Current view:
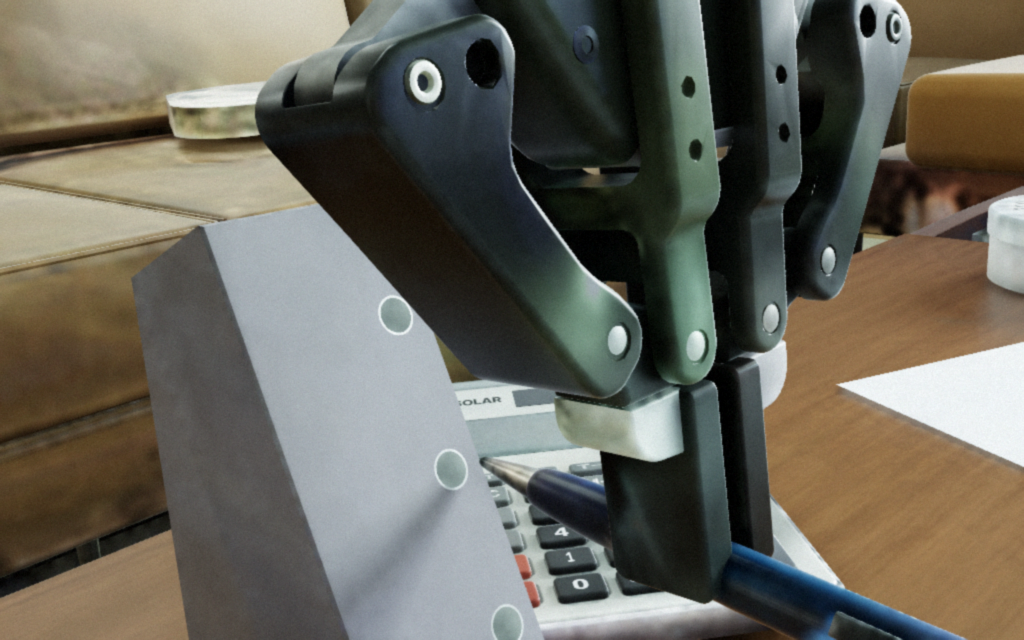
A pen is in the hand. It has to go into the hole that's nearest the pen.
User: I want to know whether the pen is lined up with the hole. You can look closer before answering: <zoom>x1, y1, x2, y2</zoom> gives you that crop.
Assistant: <zoom>380, 290, 610, 520</zoom>
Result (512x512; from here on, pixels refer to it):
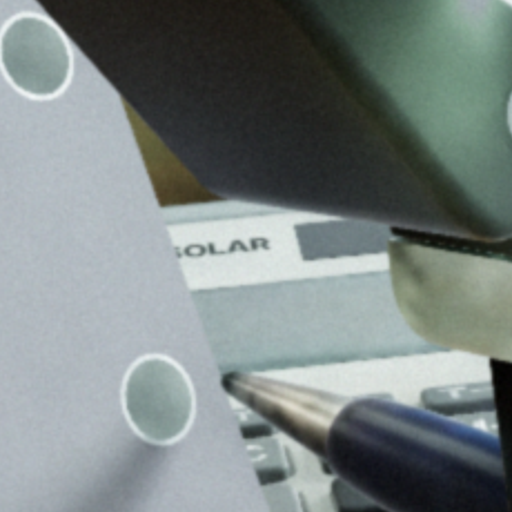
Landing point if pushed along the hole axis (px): (209, 383)
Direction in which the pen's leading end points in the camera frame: [-0.69, -0.21, 0.69]
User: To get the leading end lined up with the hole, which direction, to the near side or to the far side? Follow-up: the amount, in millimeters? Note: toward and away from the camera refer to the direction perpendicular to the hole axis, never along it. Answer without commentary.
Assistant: 6 mm to the near side
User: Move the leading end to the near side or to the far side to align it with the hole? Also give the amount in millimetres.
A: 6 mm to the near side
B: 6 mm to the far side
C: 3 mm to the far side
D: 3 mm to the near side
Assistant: A
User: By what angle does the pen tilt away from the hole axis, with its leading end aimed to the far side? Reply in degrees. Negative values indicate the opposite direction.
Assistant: -0.9
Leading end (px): (225, 379)
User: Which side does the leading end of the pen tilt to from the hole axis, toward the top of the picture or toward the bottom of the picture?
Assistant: Up
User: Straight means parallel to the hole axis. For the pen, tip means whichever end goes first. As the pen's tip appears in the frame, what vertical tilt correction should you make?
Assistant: Tip tilted down
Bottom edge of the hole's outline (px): (169, 439)
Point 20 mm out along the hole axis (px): (293, 362)
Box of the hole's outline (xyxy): [125, 359, 191, 440]
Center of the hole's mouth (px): (158, 399)
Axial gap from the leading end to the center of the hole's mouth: 3 mm
